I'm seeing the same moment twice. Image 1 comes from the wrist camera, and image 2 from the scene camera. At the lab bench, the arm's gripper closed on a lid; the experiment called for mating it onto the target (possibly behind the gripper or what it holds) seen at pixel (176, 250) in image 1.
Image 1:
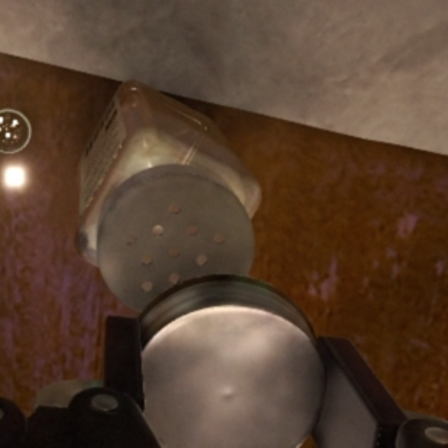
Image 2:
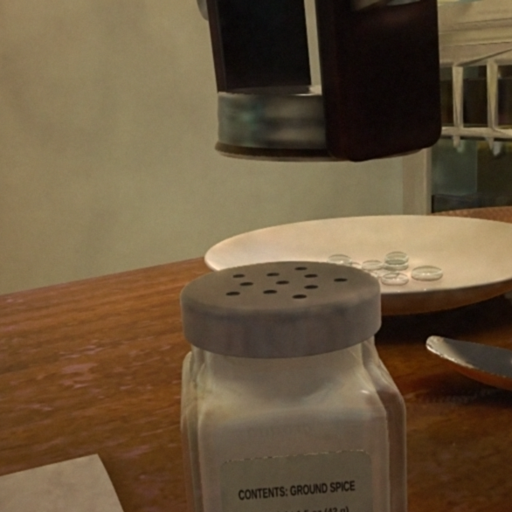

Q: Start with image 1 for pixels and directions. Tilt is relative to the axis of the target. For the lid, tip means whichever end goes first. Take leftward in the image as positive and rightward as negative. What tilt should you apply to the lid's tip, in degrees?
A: 2.3°
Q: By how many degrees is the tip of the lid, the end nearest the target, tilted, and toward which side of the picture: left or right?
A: 2.3° to the right
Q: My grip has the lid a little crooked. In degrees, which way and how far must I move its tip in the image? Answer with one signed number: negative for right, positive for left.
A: 2.3°
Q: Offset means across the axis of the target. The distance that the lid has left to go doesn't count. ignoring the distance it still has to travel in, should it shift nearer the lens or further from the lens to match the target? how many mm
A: nearer the lens, 18 mm
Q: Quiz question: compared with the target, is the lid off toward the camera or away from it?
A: Away from it
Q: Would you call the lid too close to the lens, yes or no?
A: No
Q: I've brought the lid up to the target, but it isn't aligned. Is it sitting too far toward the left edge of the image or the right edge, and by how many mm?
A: The right edge, 2 mm
